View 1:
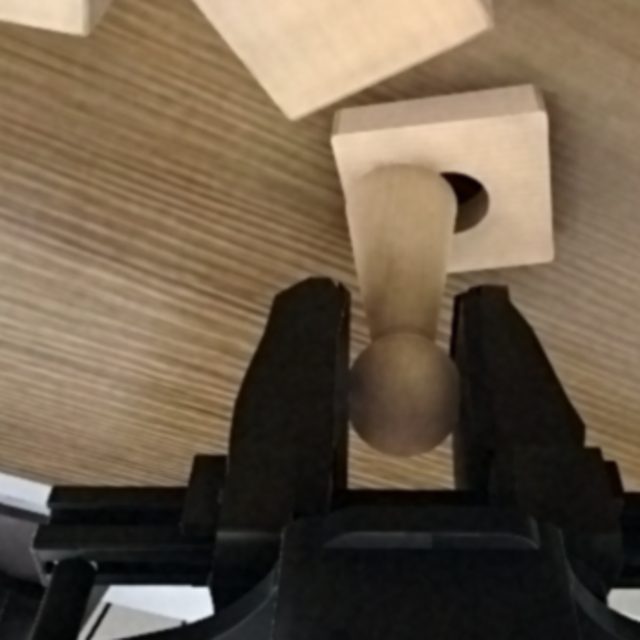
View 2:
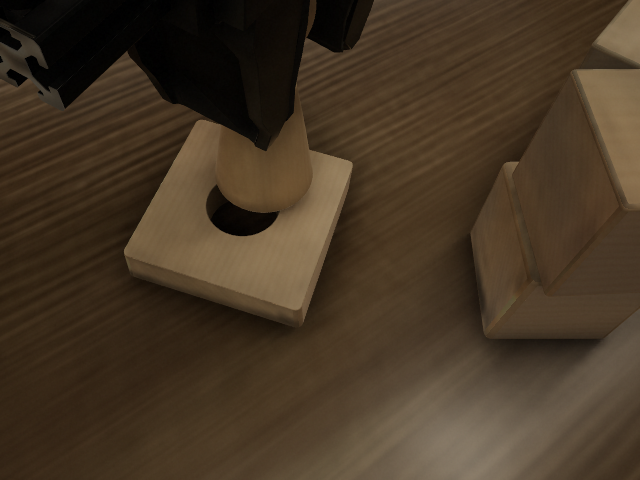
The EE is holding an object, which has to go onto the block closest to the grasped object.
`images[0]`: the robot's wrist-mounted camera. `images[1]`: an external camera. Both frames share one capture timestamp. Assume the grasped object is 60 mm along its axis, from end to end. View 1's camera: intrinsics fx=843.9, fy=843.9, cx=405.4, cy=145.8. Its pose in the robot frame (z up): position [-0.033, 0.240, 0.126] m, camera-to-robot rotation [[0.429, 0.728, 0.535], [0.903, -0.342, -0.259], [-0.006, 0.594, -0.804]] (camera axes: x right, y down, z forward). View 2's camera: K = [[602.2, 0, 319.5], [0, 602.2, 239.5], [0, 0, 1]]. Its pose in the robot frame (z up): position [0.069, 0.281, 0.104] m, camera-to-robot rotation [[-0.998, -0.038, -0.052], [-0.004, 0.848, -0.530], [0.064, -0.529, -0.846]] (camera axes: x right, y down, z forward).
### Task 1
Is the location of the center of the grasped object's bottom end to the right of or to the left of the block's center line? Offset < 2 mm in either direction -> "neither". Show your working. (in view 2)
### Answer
Leading end at (264, 172), block at (244, 205)
Gap along the axis ≈ 1.0 mm
Pushed straight on, it lands at (264, 175)
Its miss has a component of 21.5 px to the right
Scale that way ≈ 4.06 px/mm
Offset = 21.5 / 4.06 = 5.3 mm
So: Right
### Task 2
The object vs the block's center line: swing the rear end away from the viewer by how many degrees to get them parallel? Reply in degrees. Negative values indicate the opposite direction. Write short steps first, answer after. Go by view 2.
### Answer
If it were straight, the object would be seen about 38° from end-on
It's seen about 37° from end-on
Its rear end leans 38 - 37 = 1° toward the viewer, so its leading end points away from the viewer
So: +1
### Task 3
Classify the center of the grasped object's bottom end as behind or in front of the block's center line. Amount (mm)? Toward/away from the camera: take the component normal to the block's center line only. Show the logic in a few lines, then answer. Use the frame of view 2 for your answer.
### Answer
View 2: leading end at (264, 172), block at (244, 205)
View 1: leading end at (401, 206), block at (449, 202)
Let g be the gap along the axis, d the offset away from view 2's camera, and s the offset to the right in view 2
s ≈ 5.3 mm
In view 2 it looks 7.9 mm out along the axis: 0.58 g + 0.82 d - 0.03 s = 7.9
In view 1 it looks -10.5 mm across the axis (right is positive): -0.89 d - 0.45 s = -10.5
Solving: g = 1.0 mm, d = 9.1 mm
So: 9.1 mm behind
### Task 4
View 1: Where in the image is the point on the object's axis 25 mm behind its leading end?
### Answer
(402, 288)
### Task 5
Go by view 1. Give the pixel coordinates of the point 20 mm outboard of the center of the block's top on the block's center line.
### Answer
(452, 267)
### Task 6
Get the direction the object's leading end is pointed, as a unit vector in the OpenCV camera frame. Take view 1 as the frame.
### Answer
[-0.01, -0.59, 0.81]
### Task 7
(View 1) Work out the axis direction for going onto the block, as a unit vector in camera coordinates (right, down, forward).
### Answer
[0.01, -0.59, 0.80]
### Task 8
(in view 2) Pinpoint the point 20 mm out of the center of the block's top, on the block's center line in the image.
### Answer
(240, 152)
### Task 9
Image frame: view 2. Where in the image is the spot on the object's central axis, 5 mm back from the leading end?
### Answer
(263, 160)
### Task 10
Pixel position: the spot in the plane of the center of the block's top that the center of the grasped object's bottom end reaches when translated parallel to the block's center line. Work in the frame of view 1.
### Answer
(401, 203)
